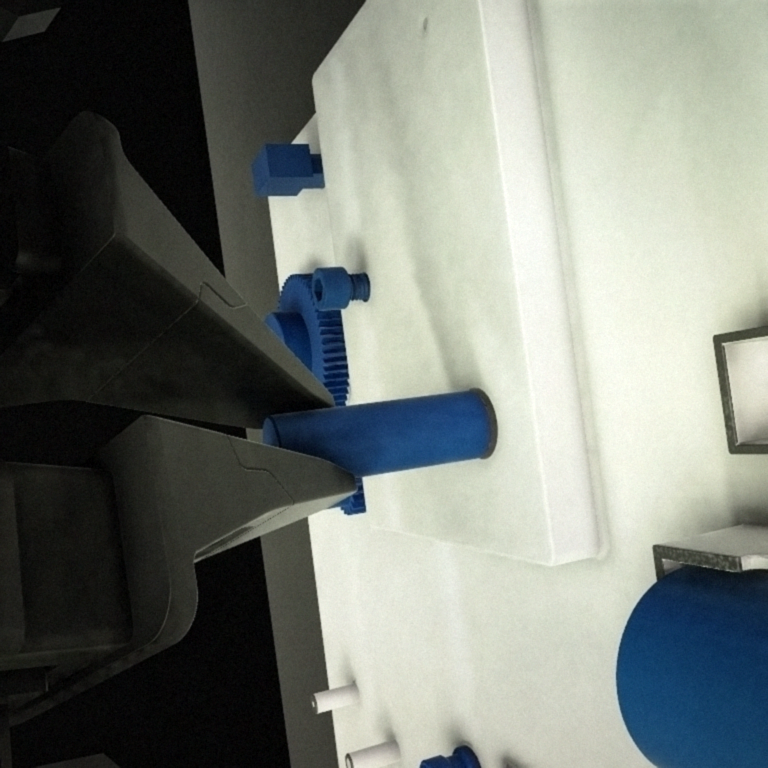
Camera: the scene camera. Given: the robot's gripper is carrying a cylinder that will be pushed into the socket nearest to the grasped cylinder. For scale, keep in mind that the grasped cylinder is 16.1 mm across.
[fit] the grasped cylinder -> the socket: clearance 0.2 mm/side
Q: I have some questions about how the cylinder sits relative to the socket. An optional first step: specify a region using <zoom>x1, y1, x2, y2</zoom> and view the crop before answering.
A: <zoom>280, 260, 560, 540</zoom>
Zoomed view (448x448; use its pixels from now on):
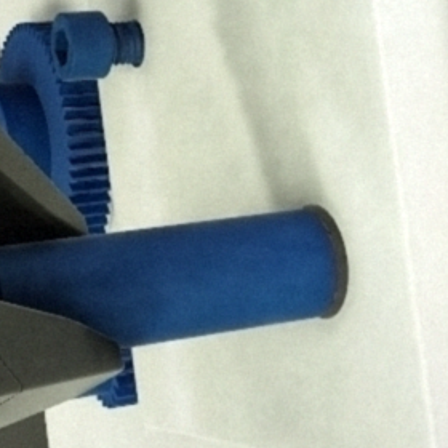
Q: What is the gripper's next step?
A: It's lined up and straight, so slide it straight in.
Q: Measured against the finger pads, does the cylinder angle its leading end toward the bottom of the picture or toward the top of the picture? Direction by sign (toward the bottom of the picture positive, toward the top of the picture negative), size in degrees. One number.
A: 0
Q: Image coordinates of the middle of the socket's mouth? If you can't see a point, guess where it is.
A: (317, 261)
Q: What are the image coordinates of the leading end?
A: (312, 262)
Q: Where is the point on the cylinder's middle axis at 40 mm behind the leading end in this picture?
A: (52, 299)
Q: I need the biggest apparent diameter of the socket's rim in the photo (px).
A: 114 px
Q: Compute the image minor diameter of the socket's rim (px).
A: 55 px
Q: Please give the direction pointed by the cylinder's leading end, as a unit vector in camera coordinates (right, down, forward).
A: [0.93, -0.11, 0.36]
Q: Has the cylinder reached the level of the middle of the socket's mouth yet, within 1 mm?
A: yes
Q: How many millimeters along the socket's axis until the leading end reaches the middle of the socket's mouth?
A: 0.7 mm
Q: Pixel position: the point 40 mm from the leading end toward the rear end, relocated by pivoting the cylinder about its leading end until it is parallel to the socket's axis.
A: (55, 299)
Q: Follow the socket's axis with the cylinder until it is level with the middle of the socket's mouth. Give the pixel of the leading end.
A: (316, 261)
